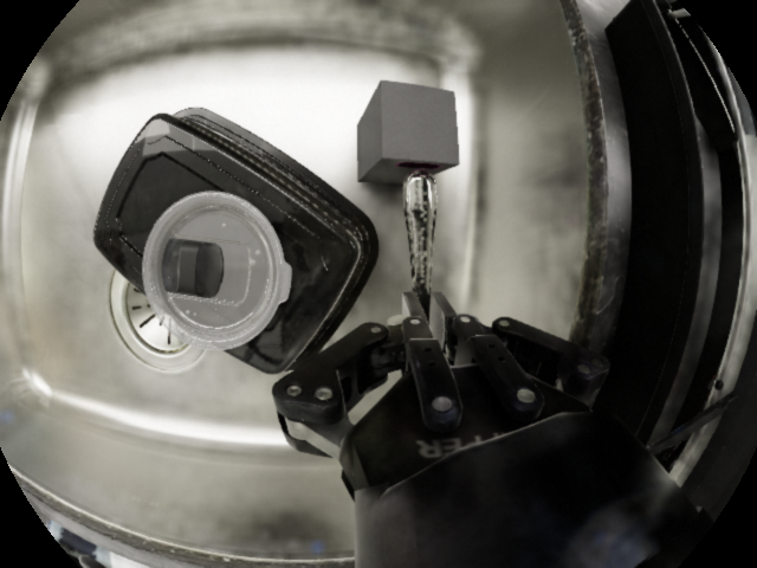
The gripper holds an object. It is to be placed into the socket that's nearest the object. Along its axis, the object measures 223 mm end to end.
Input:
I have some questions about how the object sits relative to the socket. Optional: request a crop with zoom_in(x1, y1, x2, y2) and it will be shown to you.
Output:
zoom_in(370, 150, 510, 290)
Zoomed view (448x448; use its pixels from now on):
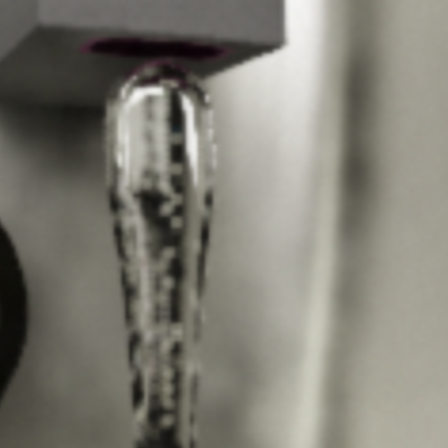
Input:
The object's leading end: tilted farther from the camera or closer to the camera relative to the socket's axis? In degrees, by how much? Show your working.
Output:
If it were straight, the object would be seen about 78° from end-on
It's seen about 78° from end-on
Its tail end leans 78 - 78 = 0°
Final answer: 0 degrees
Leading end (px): (158, 63)
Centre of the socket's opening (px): (157, 49)
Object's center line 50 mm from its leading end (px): (165, 331)
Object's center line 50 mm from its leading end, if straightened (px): (162, 332)
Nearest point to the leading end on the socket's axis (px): (157, 58)
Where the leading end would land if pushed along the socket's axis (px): (157, 54)
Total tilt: 1 degree
